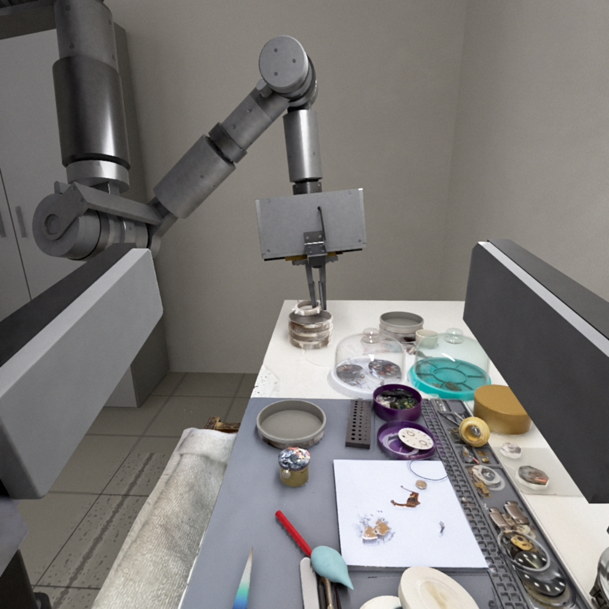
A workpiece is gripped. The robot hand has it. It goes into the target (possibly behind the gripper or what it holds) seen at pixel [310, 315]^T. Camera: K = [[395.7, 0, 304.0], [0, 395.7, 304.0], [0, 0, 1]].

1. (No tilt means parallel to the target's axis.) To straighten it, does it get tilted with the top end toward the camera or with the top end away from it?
Top away

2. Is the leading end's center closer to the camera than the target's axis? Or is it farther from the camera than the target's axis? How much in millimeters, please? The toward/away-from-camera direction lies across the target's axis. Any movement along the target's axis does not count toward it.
Unclear from this view: somewhere between 11.0 mm closer and 8.0 mm farther. A closer look or another angle would help.

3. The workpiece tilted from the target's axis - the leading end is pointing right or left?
Right

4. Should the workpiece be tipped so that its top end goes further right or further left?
right

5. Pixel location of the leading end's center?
(308, 310)

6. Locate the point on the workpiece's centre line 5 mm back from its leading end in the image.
(307, 307)

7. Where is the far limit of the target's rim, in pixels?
(310, 309)

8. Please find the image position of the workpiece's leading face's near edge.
(308, 316)

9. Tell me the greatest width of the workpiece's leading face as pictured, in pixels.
26 px

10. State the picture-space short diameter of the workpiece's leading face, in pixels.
11 px

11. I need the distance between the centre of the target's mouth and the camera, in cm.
60.0 cm

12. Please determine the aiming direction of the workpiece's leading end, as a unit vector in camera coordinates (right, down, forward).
[0.08, 0.91, 0.40]

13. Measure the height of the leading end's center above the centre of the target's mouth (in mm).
7.9 mm

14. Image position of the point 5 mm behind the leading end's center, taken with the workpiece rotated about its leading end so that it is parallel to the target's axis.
(308, 307)

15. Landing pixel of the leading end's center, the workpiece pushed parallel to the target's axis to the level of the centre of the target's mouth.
(308, 315)
